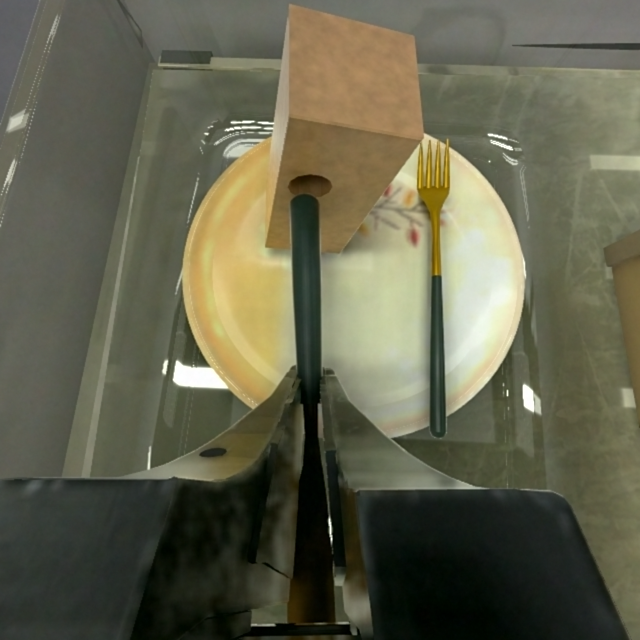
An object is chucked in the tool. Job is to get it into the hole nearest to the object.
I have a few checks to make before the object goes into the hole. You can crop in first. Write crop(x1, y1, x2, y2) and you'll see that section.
crop(230, 150, 370, 290)
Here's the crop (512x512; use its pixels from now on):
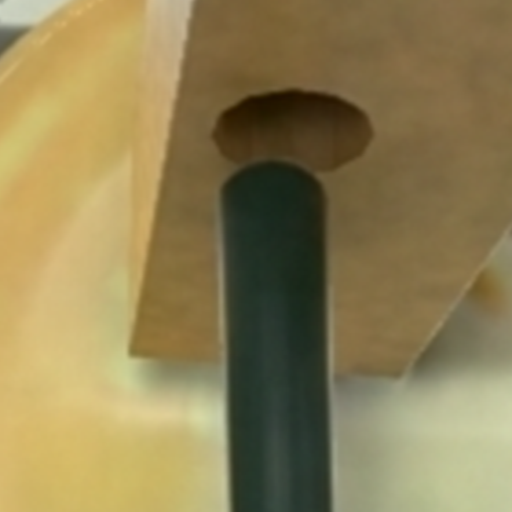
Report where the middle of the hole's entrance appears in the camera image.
[292, 135]
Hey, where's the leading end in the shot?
[271, 171]
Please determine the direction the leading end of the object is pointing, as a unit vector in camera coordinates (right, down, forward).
[-0.04, -0.97, 0.24]
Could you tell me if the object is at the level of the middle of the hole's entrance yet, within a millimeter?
Yes
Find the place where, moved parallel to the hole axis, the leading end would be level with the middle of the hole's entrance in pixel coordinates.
[271, 165]
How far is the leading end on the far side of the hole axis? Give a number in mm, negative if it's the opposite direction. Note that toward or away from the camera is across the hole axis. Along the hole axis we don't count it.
6.1
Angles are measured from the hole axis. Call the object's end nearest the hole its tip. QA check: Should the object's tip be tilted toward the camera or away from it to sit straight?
The tip should be tilted 1.8° toward the camera.
